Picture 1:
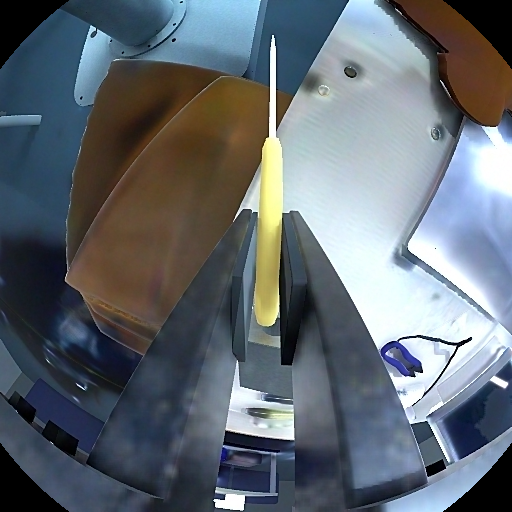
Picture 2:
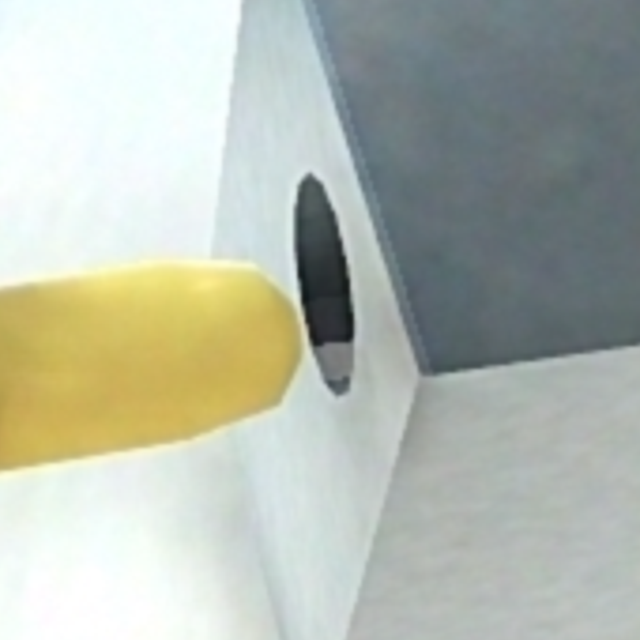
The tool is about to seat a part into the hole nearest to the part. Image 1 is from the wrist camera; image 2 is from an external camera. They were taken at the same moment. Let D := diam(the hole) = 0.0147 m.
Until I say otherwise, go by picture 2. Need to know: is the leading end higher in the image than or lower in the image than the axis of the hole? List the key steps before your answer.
Leading end at (295, 330), hole at (323, 285)
Gap along the axis ≈ 3.2 mm
Pushed straight in, it lands at (345, 322)
Its miss has a component of 40.3 px toward the bottom of the picture
Scale that way ≈ 15.79 px/mm
Offset = 40.3 / 15.79 = 2.6 mm
=> lower
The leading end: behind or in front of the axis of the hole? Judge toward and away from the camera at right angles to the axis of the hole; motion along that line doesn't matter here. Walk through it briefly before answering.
Picture 2: leading end at (295, 330), hole at (323, 285)
Picture 1: leading end at (265, 323), hole at (275, 326)
Let g be the gap along the axis, d the offset away from picture 2's camera, and s the offset downward in picture 2
s ≈ 2.6 mm
In picture 2 it looks 2.1 mm out along the axis: 0.97 g + 0.22 d = 2.1
In picture 1 it looks -5.0 mm across the axis (right is positive): 0.64 d - 0.76 s = -5.0
Solving: g = 3.2 mm, d = -4.7 mm
=> in front
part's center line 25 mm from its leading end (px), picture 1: (267, 280)
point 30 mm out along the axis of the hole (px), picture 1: (280, 276)
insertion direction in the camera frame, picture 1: [-0.02, 0.90, 0.43]
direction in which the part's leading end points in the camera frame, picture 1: [-0.01, 0.92, 0.40]
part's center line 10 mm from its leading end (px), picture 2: (137, 357)
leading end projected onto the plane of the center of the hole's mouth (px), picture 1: (265, 327)
